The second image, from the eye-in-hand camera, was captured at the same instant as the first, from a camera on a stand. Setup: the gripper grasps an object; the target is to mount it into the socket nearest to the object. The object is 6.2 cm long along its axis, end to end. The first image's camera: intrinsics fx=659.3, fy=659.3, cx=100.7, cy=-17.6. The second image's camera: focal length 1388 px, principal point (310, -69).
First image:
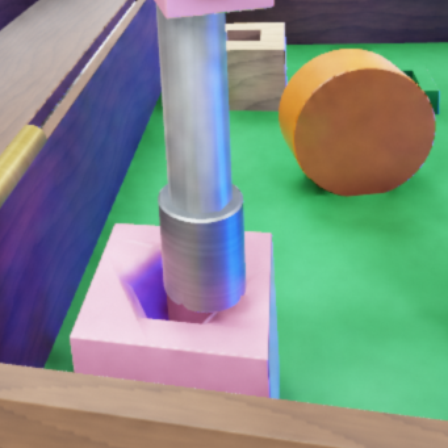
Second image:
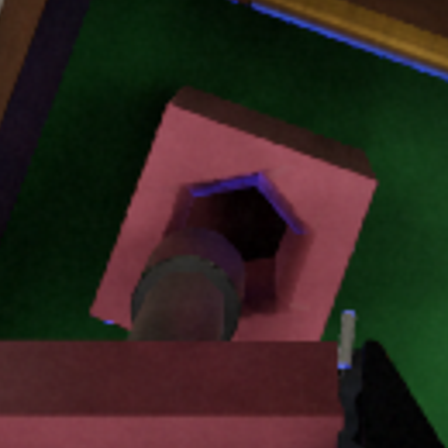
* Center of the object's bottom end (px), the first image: (204, 284)
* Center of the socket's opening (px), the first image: (179, 279)
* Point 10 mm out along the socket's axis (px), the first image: (174, 219)
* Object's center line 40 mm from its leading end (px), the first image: (190, 11)
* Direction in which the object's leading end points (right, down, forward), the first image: [0.08, 0.97, 0.24]
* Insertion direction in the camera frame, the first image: [0.11, 0.97, 0.23]
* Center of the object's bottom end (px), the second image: (195, 277)
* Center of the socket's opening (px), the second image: (234, 248)
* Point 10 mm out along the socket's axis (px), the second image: (230, 267)
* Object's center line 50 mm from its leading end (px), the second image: (146, 435)
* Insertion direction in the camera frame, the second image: [-0.02, 0.03, 1.00]
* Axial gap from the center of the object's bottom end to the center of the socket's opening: 0.2 cm
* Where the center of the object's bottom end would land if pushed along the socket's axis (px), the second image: (196, 273)
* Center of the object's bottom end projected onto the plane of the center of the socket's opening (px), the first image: (205, 296)

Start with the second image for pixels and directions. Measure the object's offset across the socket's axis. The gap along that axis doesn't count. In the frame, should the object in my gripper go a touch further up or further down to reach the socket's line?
up

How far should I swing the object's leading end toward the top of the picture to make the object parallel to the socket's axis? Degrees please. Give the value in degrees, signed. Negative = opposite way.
-1

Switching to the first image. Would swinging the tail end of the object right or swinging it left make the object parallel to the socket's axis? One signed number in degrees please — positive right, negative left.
-1

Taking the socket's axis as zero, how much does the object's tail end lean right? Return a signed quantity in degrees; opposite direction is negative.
1
